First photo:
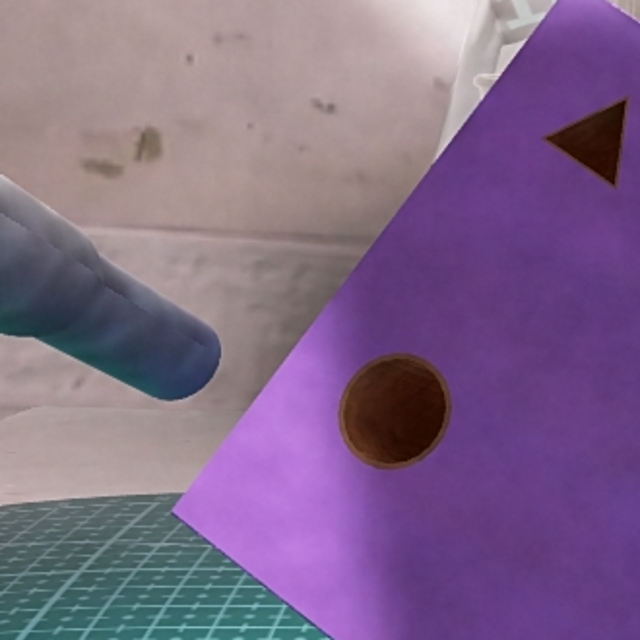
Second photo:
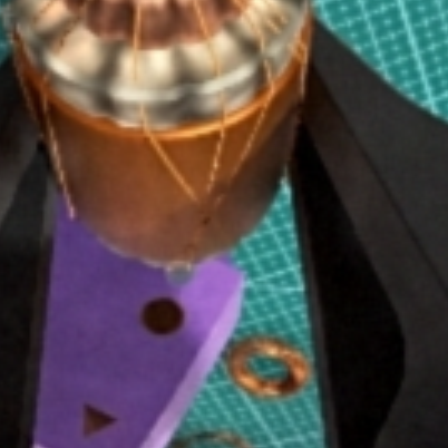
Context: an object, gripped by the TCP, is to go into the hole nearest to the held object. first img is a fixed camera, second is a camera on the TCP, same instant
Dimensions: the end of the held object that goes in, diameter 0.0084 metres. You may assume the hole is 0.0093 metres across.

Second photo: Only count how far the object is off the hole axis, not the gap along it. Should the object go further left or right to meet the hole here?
left
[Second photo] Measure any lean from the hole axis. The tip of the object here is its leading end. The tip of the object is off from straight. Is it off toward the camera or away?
away
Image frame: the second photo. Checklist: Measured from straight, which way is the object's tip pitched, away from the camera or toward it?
The tip is pitched 8° away from the camera.
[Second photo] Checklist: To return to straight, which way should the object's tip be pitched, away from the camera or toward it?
The tip should be pitched 8° toward the camera.
